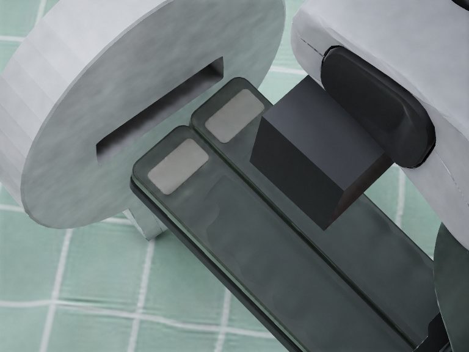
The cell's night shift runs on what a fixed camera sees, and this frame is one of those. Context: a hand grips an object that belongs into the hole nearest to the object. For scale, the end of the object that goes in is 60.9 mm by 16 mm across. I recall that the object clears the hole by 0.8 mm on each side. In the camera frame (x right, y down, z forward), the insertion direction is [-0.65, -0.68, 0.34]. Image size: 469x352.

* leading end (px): (182, 126)
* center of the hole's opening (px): (161, 109)
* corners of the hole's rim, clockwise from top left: (94, 144), (224, 53), (223, 78), (98, 166)
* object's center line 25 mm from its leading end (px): (228, 172)
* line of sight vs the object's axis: 78°
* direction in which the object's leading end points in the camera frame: [-0.70, -0.70, 0.13]
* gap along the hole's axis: 10.5 mm
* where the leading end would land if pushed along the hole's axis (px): (165, 108)
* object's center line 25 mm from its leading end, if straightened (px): (224, 170)
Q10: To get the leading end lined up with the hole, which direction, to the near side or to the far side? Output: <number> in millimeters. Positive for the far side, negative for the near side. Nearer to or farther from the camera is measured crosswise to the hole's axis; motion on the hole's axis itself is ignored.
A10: -0.9
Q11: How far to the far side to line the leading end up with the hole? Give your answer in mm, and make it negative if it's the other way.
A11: -0.9
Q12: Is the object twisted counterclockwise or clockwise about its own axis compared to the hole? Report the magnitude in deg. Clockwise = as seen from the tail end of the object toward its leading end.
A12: 1° clockwise
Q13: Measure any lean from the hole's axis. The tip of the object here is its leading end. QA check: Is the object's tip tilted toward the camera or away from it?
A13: The tip is tilted 12° toward the camera.
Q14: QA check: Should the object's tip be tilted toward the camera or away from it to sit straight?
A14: The tip should be tilted 12° away from the camera.
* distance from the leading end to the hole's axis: 1.7 mm
